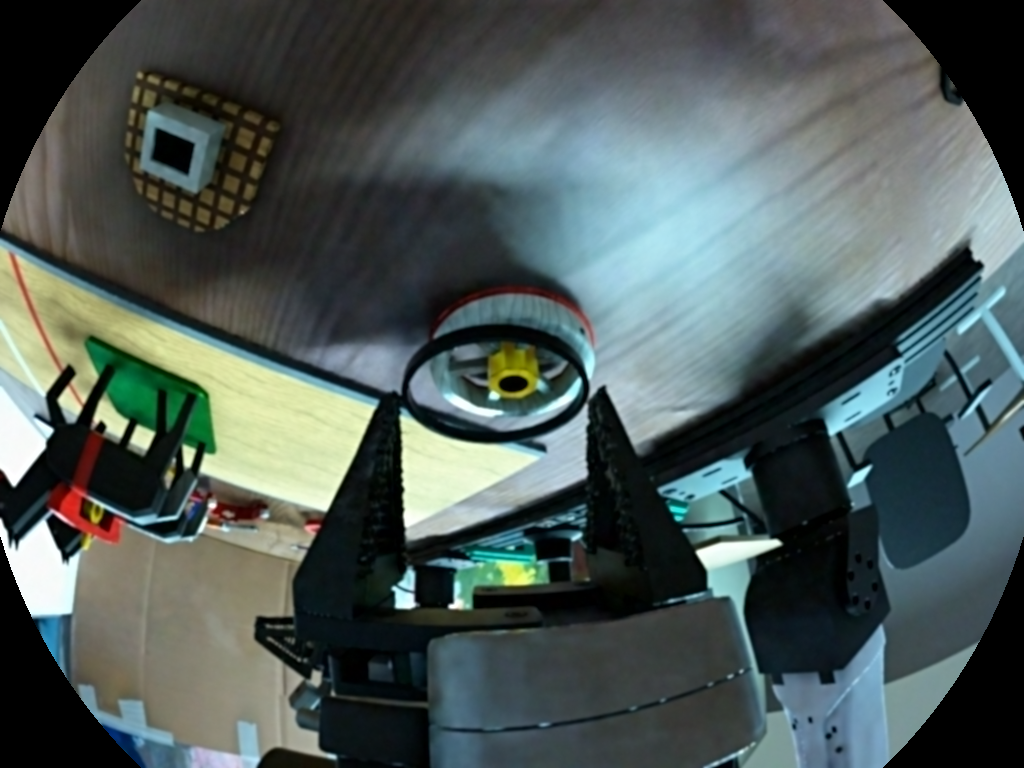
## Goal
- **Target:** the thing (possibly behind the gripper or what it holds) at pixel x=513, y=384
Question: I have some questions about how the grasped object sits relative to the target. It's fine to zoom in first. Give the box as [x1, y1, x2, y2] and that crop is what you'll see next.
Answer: [400, 250, 660, 510]
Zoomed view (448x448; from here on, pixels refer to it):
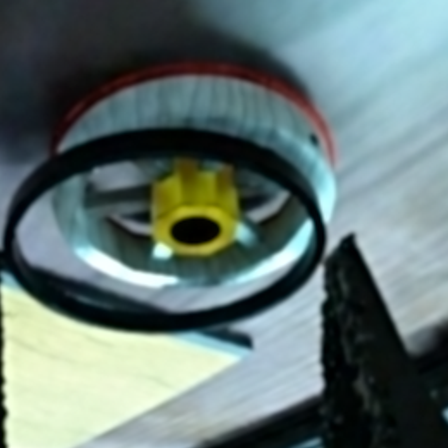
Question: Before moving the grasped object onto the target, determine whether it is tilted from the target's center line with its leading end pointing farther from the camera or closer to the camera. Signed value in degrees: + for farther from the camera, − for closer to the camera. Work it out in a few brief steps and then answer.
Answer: If it were straight, the grasped object would be seen about 55° from end-on
It's seen about 55° from end-on
Its tail end leans 55 - 55 = 0°
Final answer: 0
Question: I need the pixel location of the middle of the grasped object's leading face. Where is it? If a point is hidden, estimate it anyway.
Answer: (164, 240)
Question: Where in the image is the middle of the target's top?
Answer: (196, 231)
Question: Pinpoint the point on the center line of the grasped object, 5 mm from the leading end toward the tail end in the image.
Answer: (165, 258)
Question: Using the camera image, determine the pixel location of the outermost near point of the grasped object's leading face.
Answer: (156, 125)
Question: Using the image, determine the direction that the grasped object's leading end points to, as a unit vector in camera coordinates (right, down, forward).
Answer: [-0.05, -0.81, 0.59]
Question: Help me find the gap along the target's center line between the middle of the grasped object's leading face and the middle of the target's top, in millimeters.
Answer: 1.6 mm
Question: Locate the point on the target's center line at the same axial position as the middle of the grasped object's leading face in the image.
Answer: (196, 237)
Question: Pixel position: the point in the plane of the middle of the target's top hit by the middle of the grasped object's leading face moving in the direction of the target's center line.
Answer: (164, 234)
